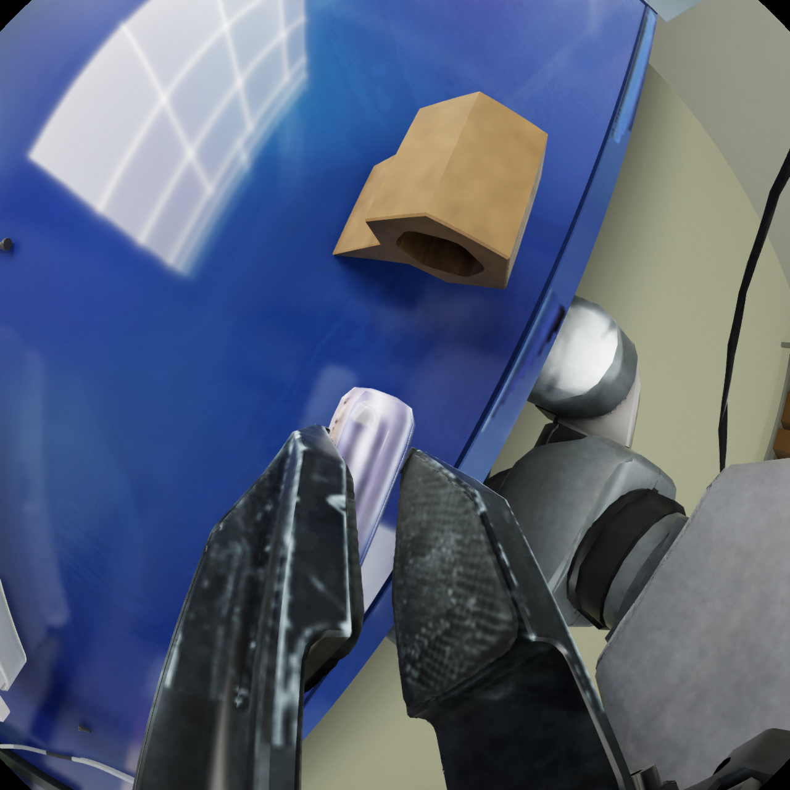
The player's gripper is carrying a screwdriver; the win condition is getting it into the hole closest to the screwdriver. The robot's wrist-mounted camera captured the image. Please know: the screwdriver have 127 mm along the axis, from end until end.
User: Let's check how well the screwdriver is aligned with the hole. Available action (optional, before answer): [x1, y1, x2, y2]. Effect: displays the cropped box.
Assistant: [230, 120, 670, 560]
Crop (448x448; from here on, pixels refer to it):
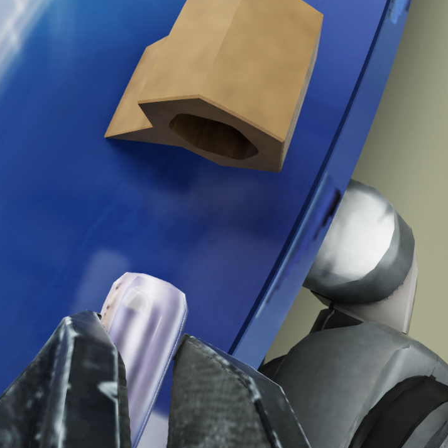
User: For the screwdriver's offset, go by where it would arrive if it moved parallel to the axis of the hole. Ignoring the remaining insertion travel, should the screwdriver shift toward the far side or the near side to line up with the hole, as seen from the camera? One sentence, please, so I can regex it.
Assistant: It should shift toward the far side.
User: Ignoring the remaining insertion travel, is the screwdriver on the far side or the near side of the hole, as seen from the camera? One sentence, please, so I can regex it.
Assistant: It is on the near side.
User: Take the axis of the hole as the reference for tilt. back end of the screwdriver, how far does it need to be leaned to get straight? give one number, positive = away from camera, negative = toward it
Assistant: +4°
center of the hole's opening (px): [212, 138]
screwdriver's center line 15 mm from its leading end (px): [132, 345]
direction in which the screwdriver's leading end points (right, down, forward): [0.35, -0.94, 0.03]
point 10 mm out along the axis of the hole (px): [197, 177]
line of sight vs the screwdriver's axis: 88°
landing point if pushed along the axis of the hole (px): [213, 134]
